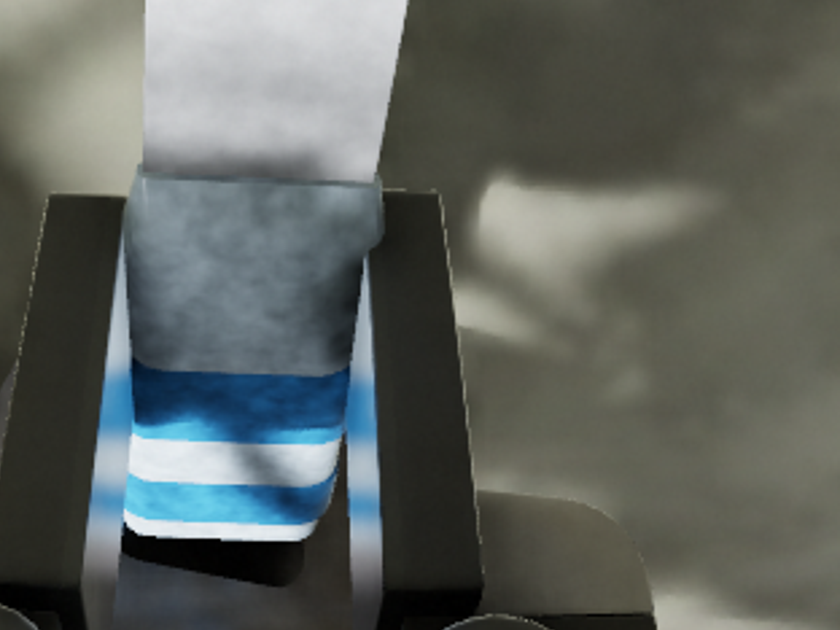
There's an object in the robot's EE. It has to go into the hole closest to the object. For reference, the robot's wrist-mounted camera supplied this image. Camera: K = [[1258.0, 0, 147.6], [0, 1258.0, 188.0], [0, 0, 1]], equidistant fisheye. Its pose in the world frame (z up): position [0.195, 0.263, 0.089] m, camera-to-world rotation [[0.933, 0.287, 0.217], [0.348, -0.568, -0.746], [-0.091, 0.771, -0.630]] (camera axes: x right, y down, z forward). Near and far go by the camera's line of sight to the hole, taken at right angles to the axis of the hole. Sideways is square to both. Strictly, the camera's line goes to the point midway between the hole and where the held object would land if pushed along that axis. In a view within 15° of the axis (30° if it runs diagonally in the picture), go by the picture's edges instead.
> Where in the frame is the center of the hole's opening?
(209, 537)

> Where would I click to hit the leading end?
(219, 522)

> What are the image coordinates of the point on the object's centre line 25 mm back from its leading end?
(235, 389)

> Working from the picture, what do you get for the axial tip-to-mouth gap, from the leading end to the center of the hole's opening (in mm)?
4

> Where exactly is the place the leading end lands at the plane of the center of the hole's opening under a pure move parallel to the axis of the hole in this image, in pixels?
(206, 534)

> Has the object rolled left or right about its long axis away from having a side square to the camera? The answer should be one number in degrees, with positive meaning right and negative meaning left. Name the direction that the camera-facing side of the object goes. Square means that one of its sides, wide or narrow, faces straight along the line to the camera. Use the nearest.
5

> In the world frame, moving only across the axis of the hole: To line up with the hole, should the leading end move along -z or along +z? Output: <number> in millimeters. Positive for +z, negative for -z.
0

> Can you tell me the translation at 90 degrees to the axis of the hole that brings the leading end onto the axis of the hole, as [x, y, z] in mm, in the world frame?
[0.4, 0.0, 0.3]

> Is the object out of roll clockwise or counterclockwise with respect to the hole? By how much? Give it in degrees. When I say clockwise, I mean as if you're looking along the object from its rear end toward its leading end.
1 deg counterclockwise

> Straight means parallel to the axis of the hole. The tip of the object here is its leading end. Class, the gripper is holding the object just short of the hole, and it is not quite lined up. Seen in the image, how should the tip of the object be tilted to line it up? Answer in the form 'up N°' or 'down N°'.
up 19°

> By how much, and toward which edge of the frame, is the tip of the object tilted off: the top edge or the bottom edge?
19° toward the bottom edge

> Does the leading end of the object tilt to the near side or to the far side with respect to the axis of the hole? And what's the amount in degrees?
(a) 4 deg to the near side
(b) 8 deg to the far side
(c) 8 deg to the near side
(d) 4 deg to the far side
b

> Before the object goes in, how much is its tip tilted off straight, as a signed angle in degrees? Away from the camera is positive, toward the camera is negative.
+8°

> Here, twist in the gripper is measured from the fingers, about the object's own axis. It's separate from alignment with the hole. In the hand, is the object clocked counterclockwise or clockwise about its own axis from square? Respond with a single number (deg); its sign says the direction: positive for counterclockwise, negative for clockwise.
1

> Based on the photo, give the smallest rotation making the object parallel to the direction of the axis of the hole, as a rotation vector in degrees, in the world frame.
[6, 0, -20]

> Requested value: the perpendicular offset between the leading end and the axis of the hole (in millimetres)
0
